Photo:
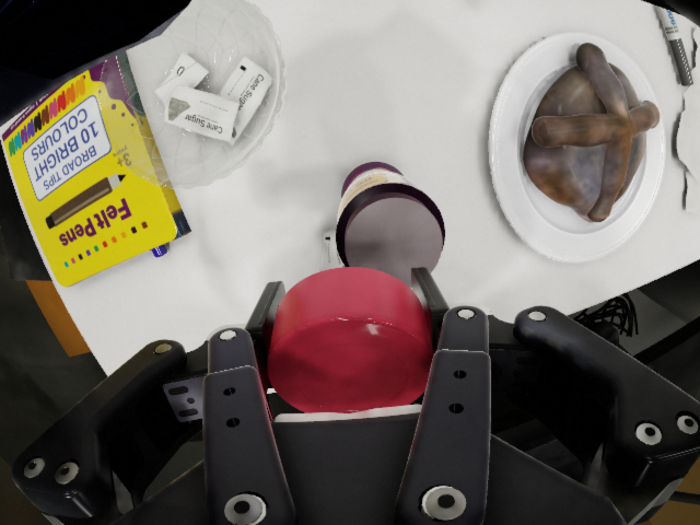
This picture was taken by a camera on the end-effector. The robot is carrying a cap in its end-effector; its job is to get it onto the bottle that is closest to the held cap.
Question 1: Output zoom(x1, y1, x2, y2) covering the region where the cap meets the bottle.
zoom(190, 90, 540, 440)
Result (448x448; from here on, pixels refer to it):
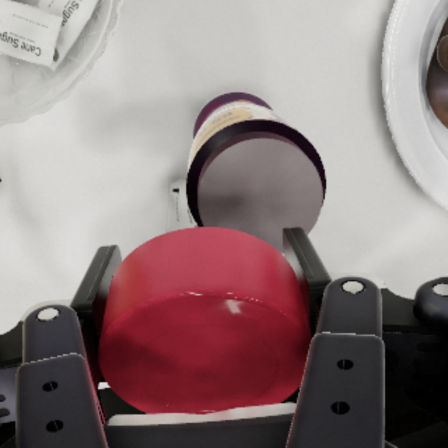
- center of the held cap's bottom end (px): (204, 304)
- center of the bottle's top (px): (261, 200)
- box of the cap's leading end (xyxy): [109, 225, 299, 363]
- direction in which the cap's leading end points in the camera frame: [-0.02, -0.55, 0.83]
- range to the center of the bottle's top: 15.0 cm
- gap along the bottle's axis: 41.0 mm
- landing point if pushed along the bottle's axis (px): (203, 238)
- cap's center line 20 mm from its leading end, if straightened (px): (205, 353)
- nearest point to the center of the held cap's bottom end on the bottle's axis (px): (281, 257)
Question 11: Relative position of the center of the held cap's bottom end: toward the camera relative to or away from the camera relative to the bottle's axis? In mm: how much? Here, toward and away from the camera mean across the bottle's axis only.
away, 10.1 mm
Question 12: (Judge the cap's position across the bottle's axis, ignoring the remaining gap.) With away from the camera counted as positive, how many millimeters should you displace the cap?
-10.1 mm
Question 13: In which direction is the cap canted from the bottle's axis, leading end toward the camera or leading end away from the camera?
toward
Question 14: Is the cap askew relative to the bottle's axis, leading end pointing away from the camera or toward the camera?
toward
